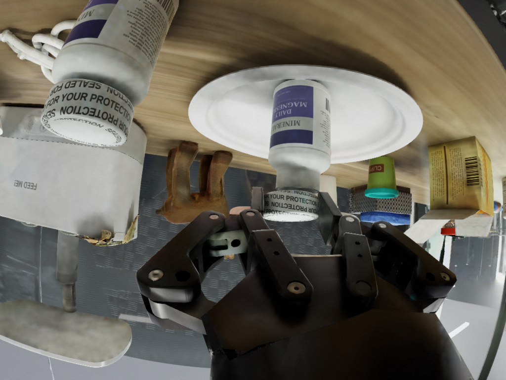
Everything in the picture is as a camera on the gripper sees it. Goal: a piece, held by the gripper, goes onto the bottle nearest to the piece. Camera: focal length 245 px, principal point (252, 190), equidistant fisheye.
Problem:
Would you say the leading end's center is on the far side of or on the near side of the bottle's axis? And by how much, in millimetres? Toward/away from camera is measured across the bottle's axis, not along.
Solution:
Can't tell exactly from this view: probably between 19 mm to the near side and 1 mm to the far side. I'd look again from closer, or from another side.
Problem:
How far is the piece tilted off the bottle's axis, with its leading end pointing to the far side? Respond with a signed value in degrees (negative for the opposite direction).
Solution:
6
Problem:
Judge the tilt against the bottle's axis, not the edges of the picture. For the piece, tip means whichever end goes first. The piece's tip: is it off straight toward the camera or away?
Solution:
Away, by 6°.
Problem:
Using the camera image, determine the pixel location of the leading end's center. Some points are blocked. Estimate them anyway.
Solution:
(290, 196)
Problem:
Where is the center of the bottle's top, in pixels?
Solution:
(297, 190)
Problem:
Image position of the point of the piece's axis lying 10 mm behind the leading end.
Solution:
(289, 210)
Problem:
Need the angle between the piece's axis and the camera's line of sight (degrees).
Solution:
77°
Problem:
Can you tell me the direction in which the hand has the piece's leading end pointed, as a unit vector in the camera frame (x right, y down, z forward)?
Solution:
[0.04, -0.97, 0.25]
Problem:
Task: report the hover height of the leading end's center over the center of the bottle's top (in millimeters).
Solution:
5 mm
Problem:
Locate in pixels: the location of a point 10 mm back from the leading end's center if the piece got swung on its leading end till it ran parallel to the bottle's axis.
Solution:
(288, 210)
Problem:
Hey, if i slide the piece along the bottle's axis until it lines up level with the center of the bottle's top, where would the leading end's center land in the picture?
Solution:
(290, 189)
